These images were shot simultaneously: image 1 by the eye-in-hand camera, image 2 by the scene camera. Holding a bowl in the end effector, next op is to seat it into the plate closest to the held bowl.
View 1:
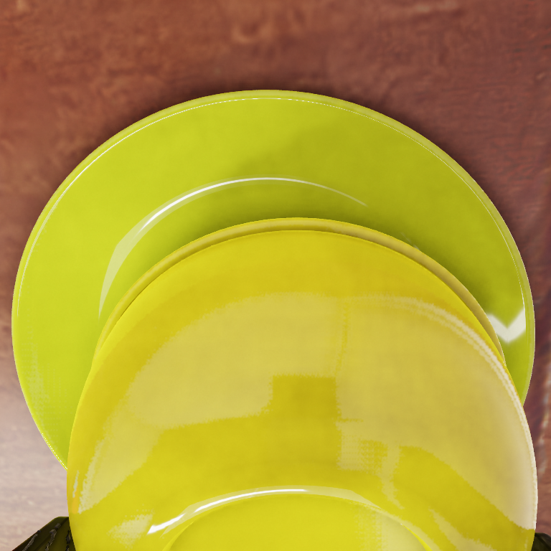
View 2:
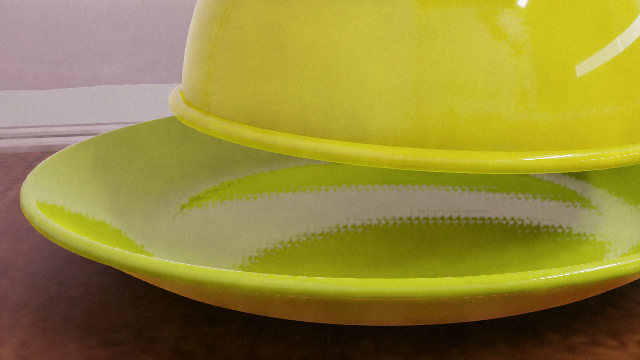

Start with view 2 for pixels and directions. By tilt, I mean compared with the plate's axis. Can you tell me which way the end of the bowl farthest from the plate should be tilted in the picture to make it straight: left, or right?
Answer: Left
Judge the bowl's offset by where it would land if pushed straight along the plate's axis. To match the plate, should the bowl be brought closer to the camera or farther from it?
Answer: Closer
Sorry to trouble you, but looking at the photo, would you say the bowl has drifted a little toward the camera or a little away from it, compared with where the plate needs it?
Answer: away
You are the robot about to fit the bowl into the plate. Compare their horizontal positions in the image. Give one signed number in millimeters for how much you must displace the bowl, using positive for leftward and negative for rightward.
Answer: +9.0 mm
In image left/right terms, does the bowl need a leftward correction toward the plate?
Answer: Yes
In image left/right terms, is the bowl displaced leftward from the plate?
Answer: No
